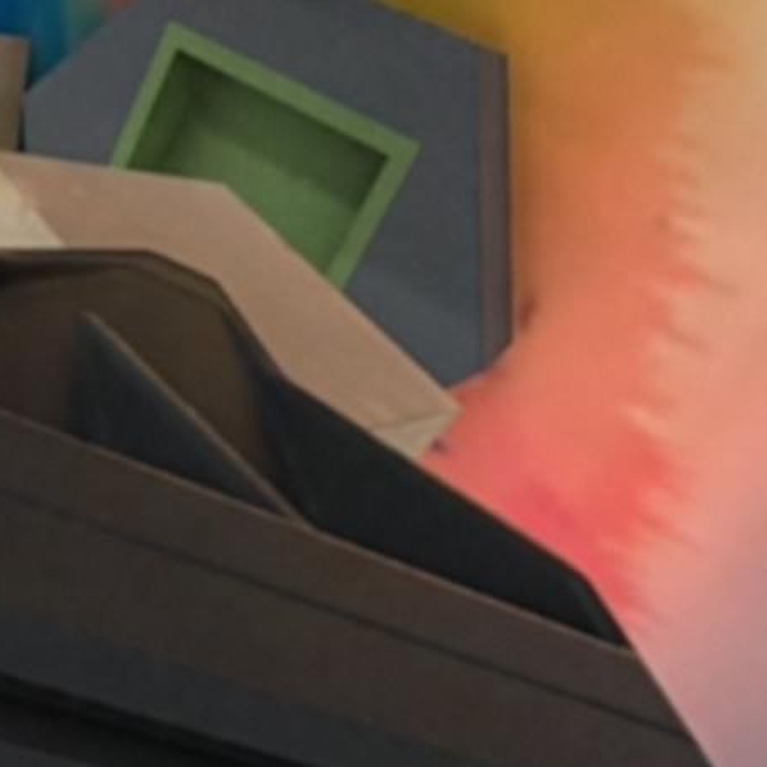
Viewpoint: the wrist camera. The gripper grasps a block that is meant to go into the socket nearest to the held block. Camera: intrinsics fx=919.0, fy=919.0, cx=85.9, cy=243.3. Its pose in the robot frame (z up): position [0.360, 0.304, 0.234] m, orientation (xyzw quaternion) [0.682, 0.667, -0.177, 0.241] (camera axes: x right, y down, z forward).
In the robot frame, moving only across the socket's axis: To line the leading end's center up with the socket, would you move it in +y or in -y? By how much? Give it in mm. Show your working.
Move down in the image ≈ -39.1 mm, along [0.95, 0.32, 0.00]
Move away from the camera ≈ 14.8 mm, along [0.32, -0.95, 0.00]
y: -39.1 × 0.32 + 14.8 × -0.95 = -26.6 mm
Answer: 26.6 mm -y
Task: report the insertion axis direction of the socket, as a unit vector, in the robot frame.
[0.00, 0.00, -1.00]
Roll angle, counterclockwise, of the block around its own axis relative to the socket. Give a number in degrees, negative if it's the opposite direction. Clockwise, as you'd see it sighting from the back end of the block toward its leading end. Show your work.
Across its leading end, its midline runs from (142, 306) to (345, 539)
Matched to the socket, that would run from (133, 323) to (359, 520)
So it's rolled about 9° clockwise
Answer: -9
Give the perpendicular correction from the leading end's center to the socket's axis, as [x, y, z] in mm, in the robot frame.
[-32.3, -26.5, 0.0]
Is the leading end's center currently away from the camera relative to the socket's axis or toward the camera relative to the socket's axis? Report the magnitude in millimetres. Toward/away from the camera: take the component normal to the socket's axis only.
14.8 mm toward
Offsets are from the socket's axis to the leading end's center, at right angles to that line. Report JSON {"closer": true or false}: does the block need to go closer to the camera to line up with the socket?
{"closer": false}
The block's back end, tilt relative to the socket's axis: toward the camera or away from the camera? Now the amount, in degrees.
7° away
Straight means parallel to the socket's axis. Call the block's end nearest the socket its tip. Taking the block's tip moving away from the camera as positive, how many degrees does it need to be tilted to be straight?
7°
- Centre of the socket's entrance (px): (220, 215)
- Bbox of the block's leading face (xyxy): [71, 183, 464, 649]
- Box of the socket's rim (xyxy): [84, 46, 390, 387]
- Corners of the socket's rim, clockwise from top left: (176, 46), (390, 155), (265, 387), (84, 263)
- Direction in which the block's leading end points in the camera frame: [0.69, 0.04, 0.72]
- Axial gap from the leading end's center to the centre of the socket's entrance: 51.1 mm
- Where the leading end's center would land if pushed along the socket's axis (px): (332, 356)
